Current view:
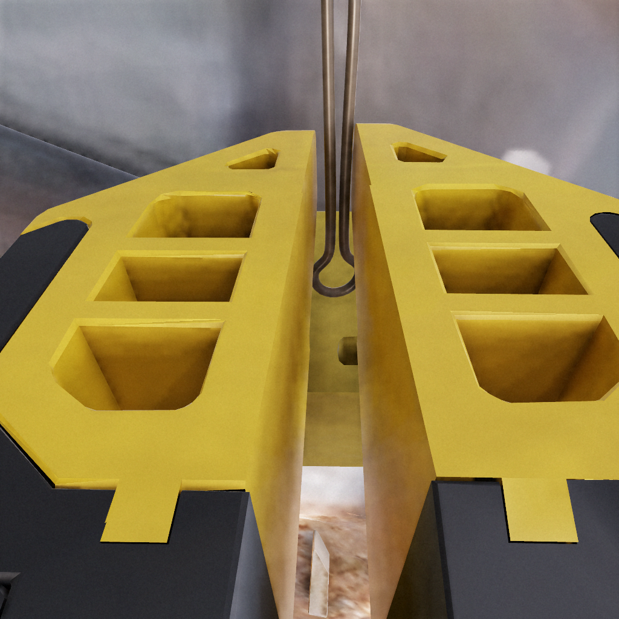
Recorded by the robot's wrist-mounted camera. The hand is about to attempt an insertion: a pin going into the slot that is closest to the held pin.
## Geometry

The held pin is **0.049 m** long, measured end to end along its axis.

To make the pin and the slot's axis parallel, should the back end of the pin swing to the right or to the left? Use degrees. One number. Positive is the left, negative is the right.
-1
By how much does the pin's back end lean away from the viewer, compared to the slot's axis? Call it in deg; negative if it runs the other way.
18
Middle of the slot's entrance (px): [374, 349]
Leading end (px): [336, 296]
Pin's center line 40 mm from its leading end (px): [339, 29]
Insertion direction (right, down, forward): [0.02, 0.52, 0.85]
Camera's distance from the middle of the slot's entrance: 12.3 cm
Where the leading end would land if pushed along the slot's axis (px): [335, 345]
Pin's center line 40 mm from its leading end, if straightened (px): [339, 90]
